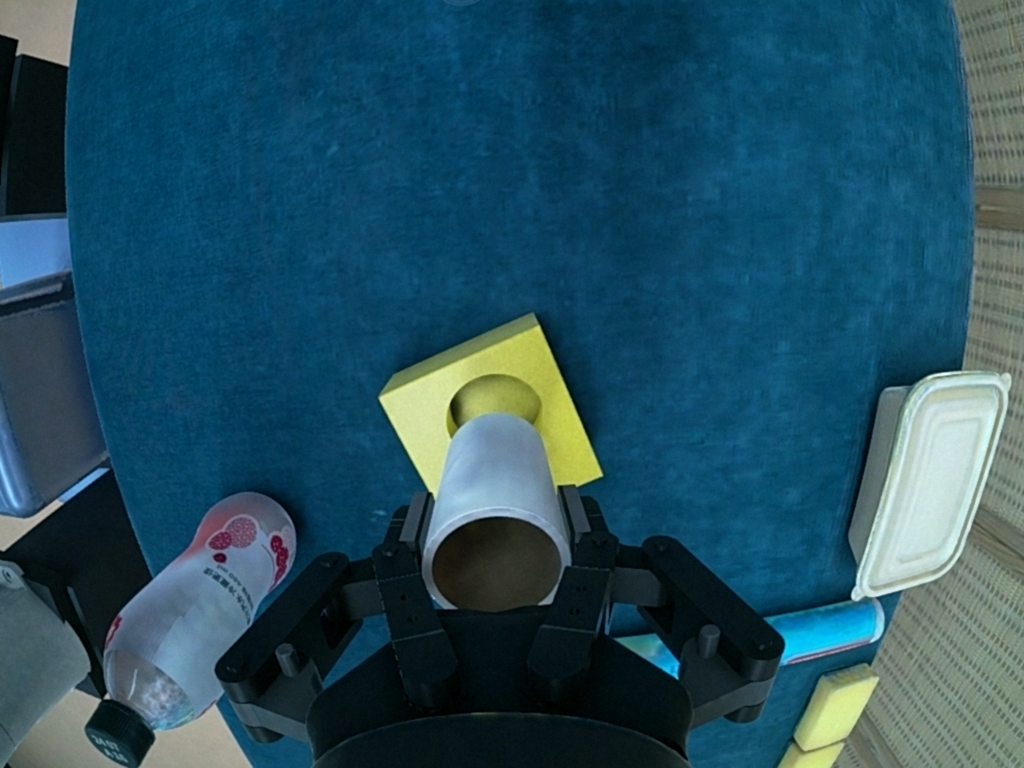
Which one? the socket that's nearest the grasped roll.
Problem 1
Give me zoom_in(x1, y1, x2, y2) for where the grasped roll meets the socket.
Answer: zoom_in(270, 270, 650, 650)
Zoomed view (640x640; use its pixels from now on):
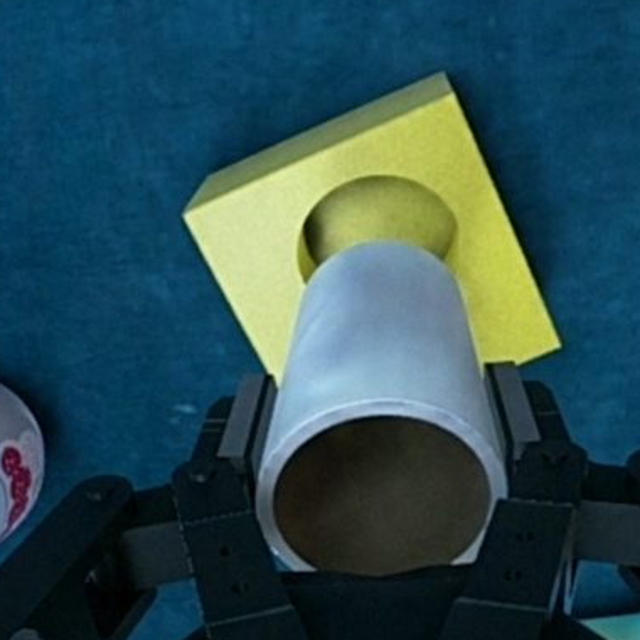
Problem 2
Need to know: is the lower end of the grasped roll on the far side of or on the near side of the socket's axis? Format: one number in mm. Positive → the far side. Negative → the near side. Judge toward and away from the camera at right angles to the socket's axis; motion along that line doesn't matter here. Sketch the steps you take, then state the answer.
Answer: Leading end at x=380, y=316, socket at x=379, y=251
Gap along the axis ≈ 29.9 mm
Pushed straight in, it lands at x=380, y=277
Its miss has a component of 25.4 px to the far side
Scale that way ≈ 2.96 px/mm
Offset = 25.4 / 2.96 = 8.6 mm
Final answer: +8.6
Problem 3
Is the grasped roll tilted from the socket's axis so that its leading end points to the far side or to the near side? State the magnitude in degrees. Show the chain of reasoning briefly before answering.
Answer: Leading end at x=380, y=316
50 mm back along its center line: x=381, y=396
If it were straight, that would be at x=381, y=404
The difference has a component of 8.0 px to the near side
At about 3.69 px/mm, that's 8.0 / 3.69 = 2.2 mm
Its tail end leans asin(2.2 / 50) = 3° that way, so its leading end points to the far side
Final answer: Far side, 3°
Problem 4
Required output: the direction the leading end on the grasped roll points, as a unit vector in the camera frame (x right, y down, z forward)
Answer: [-0.03, -0.24, 0.97]
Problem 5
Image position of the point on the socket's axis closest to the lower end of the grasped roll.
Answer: x=379, y=288
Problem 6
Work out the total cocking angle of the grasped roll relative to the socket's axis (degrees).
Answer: 3°
